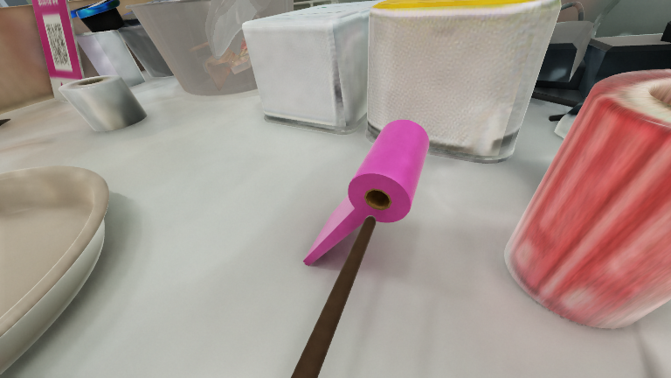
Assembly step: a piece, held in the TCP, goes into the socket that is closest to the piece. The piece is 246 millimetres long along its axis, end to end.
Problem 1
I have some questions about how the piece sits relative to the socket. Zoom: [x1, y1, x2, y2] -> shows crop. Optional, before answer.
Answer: [320, 170, 430, 280]
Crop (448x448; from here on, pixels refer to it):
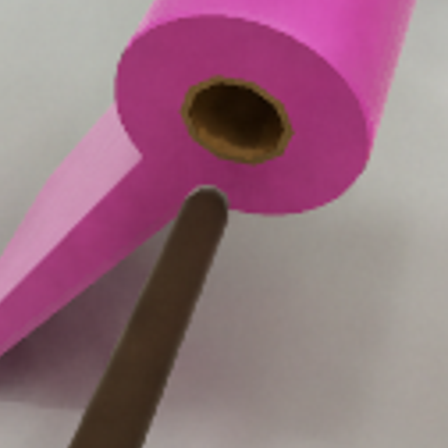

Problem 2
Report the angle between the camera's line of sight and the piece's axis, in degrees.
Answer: 48.0 deg

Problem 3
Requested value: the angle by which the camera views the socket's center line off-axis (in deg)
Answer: 44.9 deg

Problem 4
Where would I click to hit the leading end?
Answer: [211, 198]

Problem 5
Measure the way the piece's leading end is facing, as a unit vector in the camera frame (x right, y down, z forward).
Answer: [0.39, -0.60, 0.70]

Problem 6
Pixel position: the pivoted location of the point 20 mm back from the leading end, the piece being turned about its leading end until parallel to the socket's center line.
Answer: [124, 395]

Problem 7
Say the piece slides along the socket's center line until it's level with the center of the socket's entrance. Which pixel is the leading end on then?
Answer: [219, 178]

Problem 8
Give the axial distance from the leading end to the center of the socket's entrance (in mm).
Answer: 2 mm

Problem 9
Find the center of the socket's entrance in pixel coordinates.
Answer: [235, 121]

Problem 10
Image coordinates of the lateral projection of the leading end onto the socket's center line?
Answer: [226, 141]

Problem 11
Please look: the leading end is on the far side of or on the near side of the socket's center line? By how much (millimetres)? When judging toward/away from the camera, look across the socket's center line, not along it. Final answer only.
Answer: Far side, 7 mm

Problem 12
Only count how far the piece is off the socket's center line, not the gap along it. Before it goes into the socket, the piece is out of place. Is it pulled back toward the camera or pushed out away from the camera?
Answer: Pushed out

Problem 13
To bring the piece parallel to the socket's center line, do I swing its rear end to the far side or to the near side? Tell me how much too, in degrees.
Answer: Far side, 1.4 deg
